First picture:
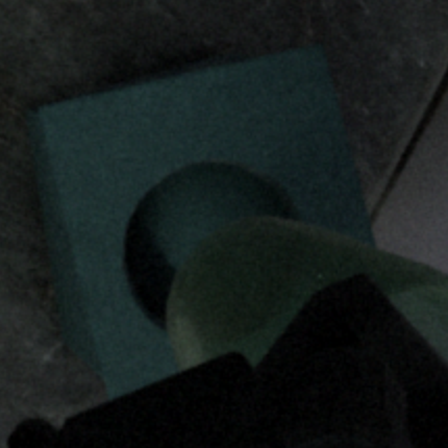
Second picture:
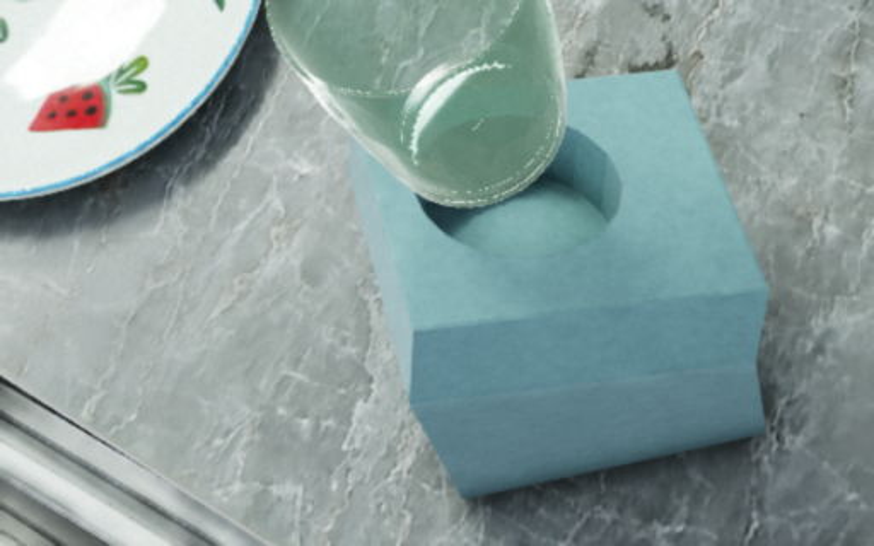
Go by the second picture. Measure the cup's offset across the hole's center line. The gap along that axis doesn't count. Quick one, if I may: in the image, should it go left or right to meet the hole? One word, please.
right

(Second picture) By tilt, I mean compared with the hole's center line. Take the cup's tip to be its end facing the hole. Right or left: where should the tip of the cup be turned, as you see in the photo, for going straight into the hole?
left

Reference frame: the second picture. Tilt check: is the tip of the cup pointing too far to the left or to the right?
right

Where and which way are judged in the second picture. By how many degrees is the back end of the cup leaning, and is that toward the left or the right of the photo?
17°, toward the left.

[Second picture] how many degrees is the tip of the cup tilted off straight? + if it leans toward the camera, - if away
-20°

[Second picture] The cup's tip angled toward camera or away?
away

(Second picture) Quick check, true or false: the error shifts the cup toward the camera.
True
